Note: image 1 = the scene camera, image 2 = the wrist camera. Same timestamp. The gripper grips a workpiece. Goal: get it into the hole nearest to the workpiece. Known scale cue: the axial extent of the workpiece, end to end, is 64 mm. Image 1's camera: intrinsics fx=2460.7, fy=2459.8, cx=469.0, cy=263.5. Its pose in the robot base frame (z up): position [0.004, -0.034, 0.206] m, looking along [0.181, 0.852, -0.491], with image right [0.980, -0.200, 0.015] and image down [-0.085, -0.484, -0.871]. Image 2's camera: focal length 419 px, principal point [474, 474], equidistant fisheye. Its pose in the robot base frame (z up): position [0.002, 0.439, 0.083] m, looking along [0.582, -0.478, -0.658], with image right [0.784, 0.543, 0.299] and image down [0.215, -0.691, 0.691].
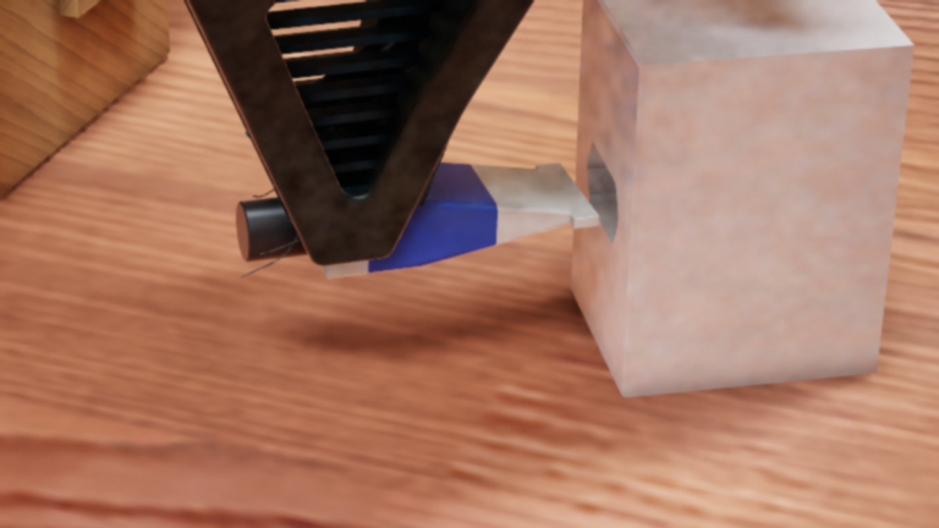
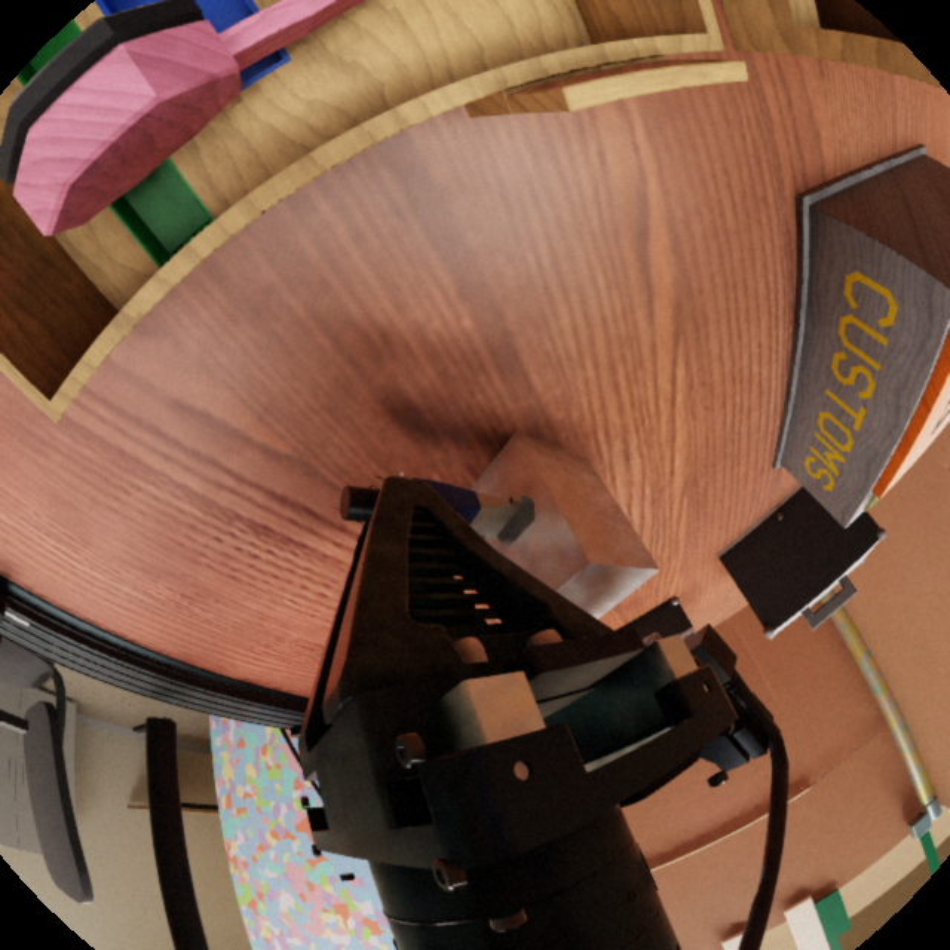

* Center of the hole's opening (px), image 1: [602, 192]
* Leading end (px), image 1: [579, 193]
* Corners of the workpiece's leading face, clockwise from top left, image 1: [560, 161], [600, 215], [599, 226], [559, 173]
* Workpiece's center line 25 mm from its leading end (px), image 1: [450, 208]
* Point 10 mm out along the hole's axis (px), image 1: [550, 197]
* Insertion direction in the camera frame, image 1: [0.98, -0.09, 0.18]
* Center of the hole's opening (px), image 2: [515, 521]
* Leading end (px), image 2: [507, 518]
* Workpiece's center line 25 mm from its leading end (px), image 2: [451, 513]
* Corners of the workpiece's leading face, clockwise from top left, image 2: [521, 497], [524, 502], [494, 539], [492, 534]
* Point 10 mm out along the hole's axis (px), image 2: [496, 517]
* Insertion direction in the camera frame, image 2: [0.78, 0.21, 0.58]
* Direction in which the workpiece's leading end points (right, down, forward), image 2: [0.83, 0.13, 0.55]
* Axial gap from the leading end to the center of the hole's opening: 4 mm
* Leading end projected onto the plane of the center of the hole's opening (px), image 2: [515, 520]
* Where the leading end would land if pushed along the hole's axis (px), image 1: [601, 191]

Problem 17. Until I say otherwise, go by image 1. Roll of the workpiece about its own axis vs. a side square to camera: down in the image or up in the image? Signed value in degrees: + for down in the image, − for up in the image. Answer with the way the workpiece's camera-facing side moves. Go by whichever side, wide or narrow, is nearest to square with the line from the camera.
29

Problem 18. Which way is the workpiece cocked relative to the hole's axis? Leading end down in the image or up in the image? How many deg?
2° up

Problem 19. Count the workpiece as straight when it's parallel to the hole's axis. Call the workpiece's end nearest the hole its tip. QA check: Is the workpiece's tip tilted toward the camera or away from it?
The tip is tilted 6° away from the camera.

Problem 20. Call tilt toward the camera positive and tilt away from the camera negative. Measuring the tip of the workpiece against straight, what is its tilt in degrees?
-6°

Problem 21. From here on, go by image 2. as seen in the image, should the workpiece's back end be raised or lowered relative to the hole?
it should be raised.

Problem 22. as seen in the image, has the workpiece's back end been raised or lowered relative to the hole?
it's been lowered.
